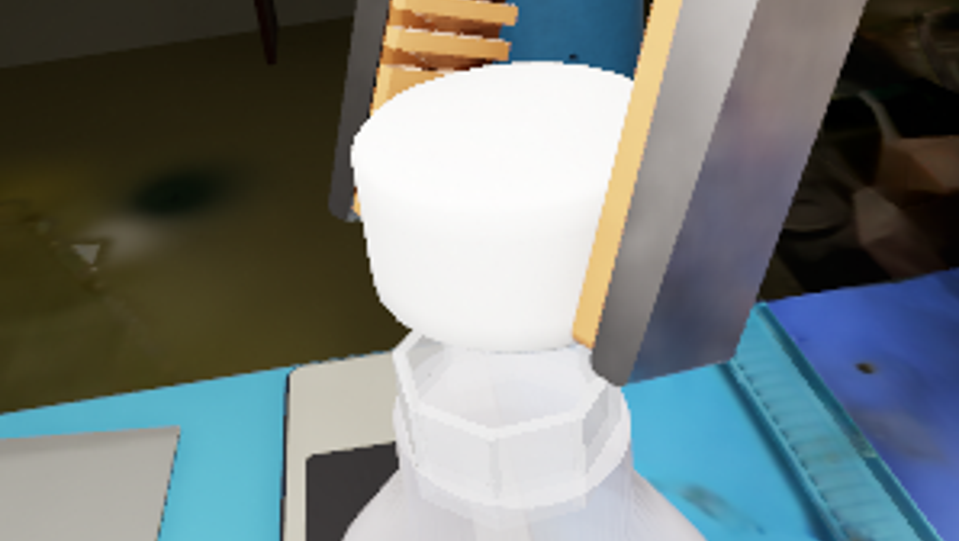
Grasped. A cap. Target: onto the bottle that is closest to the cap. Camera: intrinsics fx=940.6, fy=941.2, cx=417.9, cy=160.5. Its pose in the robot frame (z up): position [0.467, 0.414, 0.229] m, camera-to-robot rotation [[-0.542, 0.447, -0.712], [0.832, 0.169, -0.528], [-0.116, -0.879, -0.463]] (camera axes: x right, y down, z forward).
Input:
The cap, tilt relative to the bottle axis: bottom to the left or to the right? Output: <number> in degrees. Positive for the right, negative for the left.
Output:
+1

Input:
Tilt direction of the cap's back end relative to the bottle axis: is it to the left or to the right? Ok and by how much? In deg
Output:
1 degree left

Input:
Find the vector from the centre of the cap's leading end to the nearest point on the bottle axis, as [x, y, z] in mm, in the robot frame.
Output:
[0.7, -2.7, 0.0]

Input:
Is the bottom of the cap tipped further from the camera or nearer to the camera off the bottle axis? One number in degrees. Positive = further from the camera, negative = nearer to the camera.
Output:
0

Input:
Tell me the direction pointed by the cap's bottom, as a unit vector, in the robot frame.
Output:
[-0.01, 0.01, -1.00]

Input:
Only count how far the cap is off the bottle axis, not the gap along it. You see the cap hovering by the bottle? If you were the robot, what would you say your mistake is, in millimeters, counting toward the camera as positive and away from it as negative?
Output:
+0.8 mm

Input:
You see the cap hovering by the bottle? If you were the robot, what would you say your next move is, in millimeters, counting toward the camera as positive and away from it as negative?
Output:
-0.8 mm

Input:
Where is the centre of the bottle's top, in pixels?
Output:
(504, 356)

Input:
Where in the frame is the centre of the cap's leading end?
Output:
(521, 263)

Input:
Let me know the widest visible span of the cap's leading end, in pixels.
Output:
301

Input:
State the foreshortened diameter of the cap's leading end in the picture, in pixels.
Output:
171

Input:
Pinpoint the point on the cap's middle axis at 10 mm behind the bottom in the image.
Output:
(514, 177)

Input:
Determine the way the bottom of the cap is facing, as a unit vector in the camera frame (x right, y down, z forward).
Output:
[0.13, 0.88, 0.46]

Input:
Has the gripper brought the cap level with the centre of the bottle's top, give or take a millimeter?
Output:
no

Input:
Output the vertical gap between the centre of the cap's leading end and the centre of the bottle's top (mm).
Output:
12.4

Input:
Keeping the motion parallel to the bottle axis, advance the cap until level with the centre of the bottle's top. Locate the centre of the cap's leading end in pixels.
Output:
(529, 359)

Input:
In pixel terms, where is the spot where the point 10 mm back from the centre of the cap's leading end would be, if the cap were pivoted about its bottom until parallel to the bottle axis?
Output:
(515, 177)

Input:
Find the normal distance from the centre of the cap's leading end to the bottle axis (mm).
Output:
2.8
